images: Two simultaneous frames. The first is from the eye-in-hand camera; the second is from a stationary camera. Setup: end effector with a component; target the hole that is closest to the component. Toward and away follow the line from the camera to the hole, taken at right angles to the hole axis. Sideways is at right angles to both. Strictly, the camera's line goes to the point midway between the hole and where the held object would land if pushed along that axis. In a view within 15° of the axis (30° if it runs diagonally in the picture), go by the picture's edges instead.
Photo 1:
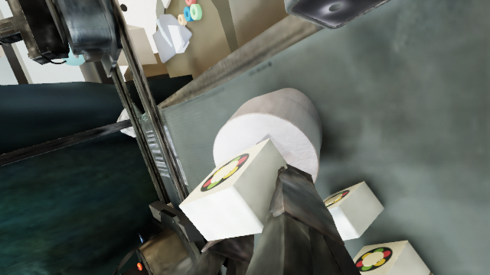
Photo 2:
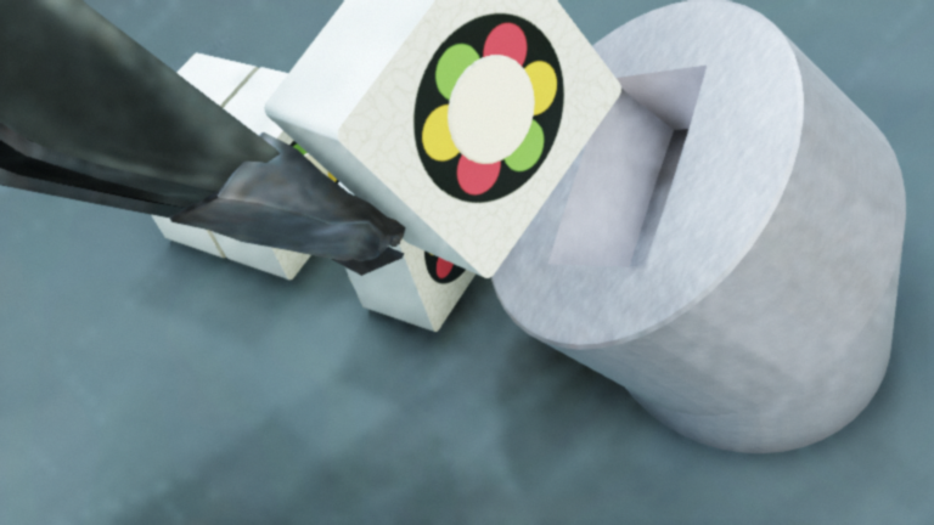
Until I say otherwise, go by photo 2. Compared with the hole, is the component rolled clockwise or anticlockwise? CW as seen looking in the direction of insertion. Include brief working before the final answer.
Across its leading end, its midline runs from (448, 263) to (579, 79)
Matched to the hole, that would run from (465, 268) to (560, 78)
So it's rolled about 13° clockwise
Answer: clockwise

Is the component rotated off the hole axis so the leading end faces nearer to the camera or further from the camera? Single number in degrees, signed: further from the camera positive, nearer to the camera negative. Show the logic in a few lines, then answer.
If it were straight, the component would be seen about 54° from end-on
It's seen about 53° from end-on
Its tail end leans 54 - 53 = 1° nearer to the camera, so its leading end points further from the camera
Answer: 1

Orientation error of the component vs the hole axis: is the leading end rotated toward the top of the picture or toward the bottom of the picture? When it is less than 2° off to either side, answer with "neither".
down

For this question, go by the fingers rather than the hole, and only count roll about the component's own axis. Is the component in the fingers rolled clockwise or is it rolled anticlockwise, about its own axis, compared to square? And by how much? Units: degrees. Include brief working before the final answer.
Across its leading end, its midline runs from (448, 263) to (579, 79)
Square in the fingers, that would run from (463, 267) to (563, 78)
So it's rolled about 11° clockwise
Answer: clockwise, 11°

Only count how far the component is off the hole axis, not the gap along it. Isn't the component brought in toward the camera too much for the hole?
Yes

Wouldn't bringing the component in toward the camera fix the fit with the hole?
No

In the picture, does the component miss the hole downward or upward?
It misses downward in the picture.

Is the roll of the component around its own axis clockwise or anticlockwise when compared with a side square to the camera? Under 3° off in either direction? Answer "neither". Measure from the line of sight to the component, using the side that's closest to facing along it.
anticlockwise

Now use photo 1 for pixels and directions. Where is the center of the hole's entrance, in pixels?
(262, 163)

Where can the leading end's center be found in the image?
(255, 166)

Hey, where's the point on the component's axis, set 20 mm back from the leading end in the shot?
(236, 191)

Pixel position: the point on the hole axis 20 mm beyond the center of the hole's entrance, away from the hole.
(255, 180)

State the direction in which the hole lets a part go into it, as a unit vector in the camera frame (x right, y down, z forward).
[0.29, -0.46, 0.84]

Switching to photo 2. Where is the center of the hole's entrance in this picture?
(625, 166)

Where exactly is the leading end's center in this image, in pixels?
(514, 170)

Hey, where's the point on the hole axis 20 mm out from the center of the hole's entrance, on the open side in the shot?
(558, 116)

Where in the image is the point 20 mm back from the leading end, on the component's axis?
(444, 93)

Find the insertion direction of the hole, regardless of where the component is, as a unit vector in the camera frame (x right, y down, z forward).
[0.70, 0.40, 0.59]

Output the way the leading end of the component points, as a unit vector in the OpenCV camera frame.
[0.57, 0.53, 0.63]

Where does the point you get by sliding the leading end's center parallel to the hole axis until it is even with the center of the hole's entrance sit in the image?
(638, 253)

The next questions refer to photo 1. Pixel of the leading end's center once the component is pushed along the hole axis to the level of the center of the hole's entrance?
(268, 138)

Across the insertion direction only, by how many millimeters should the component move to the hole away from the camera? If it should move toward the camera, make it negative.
+20.5 mm

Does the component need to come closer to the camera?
No.
